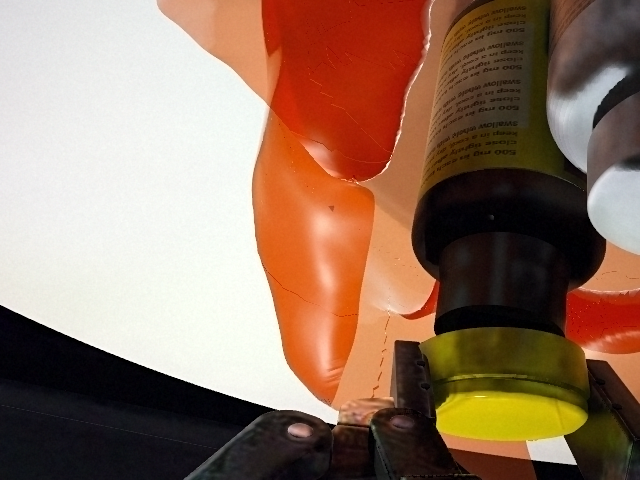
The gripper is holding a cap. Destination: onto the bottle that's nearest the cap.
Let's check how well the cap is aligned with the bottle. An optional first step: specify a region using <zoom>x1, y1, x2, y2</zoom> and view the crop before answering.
<zoom>350, 190, 640, 480</zoom>
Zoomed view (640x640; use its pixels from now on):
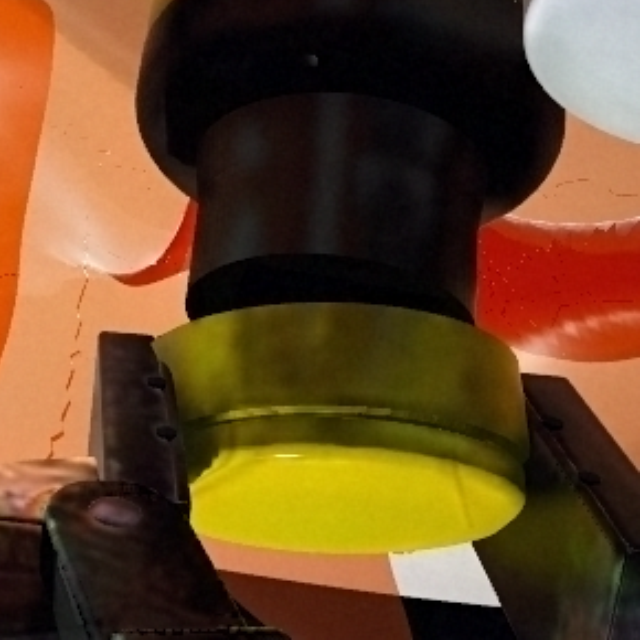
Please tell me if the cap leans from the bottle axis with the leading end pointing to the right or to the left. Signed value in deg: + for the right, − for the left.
-6
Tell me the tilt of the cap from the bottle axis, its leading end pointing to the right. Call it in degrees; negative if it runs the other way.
-6
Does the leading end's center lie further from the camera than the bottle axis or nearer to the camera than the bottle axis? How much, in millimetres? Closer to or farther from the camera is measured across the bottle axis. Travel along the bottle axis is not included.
0.2 mm nearer
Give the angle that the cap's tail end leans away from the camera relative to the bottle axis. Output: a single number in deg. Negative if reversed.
5
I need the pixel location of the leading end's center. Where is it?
(324,372)
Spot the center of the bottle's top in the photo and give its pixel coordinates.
(327,322)
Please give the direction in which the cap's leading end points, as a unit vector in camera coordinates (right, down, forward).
[0.09, -0.87, 0.48]
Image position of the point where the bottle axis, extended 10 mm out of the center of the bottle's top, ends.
(320,406)
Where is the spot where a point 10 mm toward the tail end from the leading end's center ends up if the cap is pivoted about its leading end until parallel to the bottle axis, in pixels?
(318,459)
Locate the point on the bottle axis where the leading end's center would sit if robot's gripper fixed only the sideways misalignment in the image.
(323,372)
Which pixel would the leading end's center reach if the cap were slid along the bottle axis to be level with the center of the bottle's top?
(328,321)
